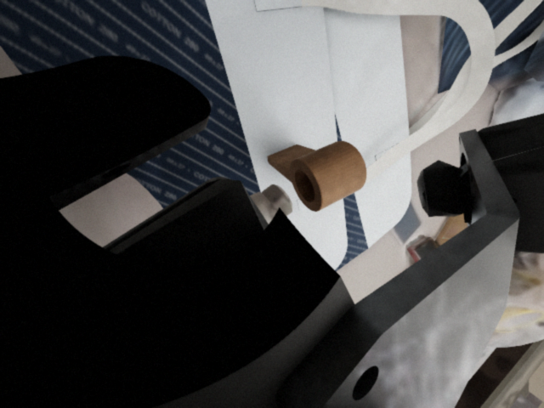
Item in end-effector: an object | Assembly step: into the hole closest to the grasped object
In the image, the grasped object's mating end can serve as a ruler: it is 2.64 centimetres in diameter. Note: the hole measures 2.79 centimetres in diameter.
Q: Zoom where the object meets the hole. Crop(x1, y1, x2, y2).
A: crop(230, 100, 380, 250)
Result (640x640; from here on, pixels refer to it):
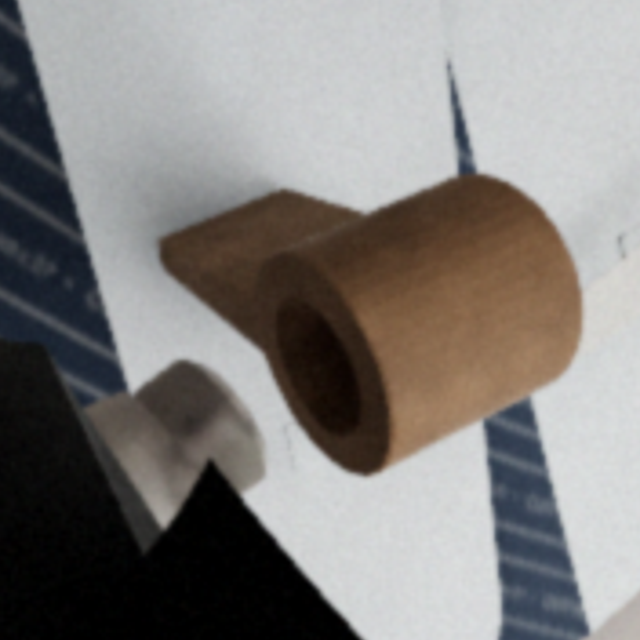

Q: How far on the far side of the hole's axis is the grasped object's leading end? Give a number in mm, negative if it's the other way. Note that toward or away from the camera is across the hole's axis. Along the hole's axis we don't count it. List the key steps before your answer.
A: Leading end at x=228, y=414, hole at x=315, y=368
Gap along the axis ≈ 24.1 mm
Pushed straight in, it lands at x=358, y=352
Its miss has a component of 45.8 px nearer to the camera
Scale that way ≈ 2.57 px/mm
Offset = 45.8 / 2.57 = 17.8 mm
Final answer: -17.8

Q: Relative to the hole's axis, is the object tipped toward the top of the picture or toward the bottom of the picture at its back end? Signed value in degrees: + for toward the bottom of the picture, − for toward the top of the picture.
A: 10
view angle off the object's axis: 73 degrees
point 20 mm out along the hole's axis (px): x=221, y=412
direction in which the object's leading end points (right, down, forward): [0.80, -0.57, 0.22]
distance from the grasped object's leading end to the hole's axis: 17.8 mm
